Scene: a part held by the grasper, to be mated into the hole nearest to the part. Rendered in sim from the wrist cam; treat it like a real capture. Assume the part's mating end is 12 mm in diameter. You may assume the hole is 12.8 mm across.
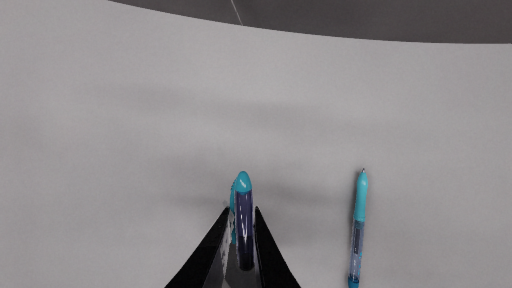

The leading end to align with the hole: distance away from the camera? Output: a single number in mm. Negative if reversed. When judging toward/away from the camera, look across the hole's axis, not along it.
3
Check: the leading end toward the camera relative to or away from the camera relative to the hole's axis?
Toward
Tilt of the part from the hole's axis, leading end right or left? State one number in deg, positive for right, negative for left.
1
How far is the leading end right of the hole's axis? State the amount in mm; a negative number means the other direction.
0
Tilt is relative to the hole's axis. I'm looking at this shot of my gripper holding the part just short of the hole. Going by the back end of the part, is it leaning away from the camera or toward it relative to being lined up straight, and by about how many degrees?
Away from the camera, 4°
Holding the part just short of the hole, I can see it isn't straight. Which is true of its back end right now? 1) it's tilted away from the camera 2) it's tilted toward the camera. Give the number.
1
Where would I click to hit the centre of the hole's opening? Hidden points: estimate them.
(246, 261)
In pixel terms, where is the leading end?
(245, 260)
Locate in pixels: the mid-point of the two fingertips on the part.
(242, 212)
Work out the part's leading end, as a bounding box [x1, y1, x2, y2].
[237, 252, 254, 269]
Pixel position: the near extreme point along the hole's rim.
(246, 271)
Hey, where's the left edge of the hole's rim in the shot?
(237, 261)
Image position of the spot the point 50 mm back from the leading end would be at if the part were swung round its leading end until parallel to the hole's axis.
(245, 199)
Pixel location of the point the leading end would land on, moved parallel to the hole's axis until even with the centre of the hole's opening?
(246, 265)
